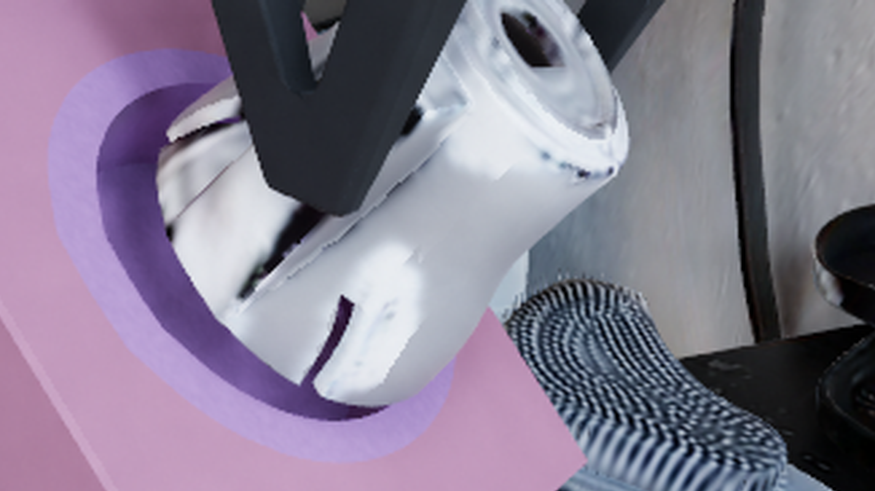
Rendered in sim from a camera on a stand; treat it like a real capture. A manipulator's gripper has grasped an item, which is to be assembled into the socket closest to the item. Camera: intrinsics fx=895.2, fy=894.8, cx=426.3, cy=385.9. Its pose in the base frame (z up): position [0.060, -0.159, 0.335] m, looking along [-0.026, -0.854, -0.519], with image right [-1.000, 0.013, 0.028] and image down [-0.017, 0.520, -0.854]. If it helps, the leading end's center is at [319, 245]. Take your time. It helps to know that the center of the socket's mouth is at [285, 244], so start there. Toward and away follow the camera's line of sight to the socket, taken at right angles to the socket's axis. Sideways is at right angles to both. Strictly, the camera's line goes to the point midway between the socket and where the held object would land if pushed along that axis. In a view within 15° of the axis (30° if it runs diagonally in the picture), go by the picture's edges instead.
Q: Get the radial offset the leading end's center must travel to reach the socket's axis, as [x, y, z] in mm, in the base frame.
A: [4.9, 3.6, 2.5]

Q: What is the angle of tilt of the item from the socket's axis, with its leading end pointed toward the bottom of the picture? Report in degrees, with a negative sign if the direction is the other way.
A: -1

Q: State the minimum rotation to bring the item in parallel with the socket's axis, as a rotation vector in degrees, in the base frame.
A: [0, 1, -1]

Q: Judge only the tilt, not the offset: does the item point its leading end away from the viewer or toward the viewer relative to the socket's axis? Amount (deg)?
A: 1° toward

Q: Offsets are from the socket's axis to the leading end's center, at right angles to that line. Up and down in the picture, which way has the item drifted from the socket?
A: Down

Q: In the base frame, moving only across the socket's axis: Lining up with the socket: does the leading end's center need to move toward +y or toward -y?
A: +y

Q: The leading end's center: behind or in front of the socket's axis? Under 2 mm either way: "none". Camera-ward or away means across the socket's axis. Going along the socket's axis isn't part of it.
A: behind
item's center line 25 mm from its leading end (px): [407, 168]
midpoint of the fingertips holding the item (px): [429, 172]
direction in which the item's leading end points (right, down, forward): [-0.66, 0.42, 0.62]
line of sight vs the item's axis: 51°
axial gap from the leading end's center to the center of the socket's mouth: 2 mm
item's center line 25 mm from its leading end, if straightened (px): [404, 166]
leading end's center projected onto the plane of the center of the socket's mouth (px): [315, 250]
